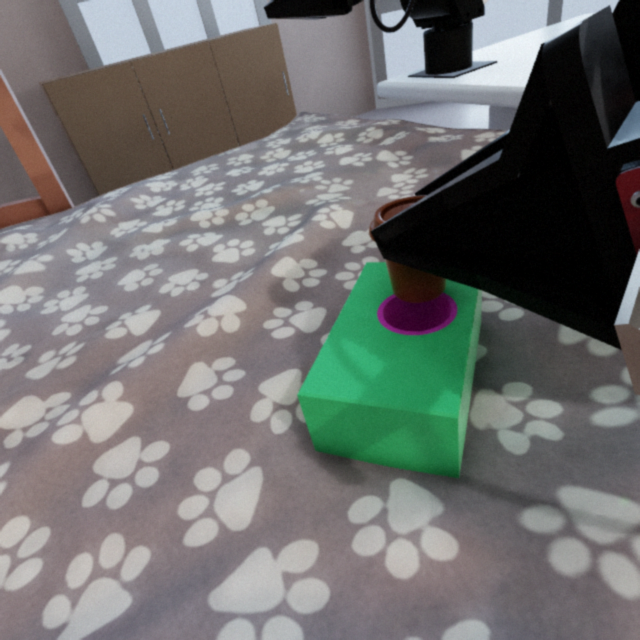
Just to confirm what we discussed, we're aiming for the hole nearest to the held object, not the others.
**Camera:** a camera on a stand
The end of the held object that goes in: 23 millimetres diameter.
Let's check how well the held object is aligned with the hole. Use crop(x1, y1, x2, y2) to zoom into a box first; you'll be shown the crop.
crop(360, 240, 480, 360)
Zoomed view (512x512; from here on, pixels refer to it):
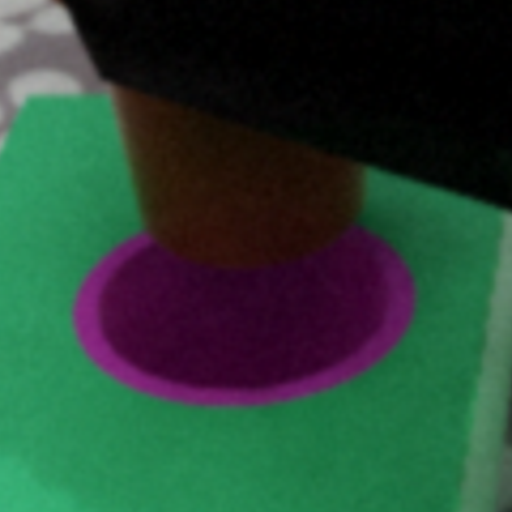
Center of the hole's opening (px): (240, 299)
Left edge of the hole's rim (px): (97, 311)
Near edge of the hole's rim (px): (247, 389)
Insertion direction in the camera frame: [0.19, 0.79, 0.58]
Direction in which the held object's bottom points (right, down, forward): [0.21, 0.80, 0.56]
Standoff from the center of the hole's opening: 0.0021 m
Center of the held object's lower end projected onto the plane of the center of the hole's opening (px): (254, 232)
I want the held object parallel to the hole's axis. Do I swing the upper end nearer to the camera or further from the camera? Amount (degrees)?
Nearer, 2 degrees
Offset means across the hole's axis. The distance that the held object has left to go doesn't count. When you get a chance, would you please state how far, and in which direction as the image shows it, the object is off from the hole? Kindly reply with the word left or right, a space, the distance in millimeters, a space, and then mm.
right 1.6 mm
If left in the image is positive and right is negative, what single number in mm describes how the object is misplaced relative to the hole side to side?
-1.6 mm
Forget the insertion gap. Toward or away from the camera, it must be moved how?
Toward the camera
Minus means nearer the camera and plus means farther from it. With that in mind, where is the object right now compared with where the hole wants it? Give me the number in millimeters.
+9.9 mm
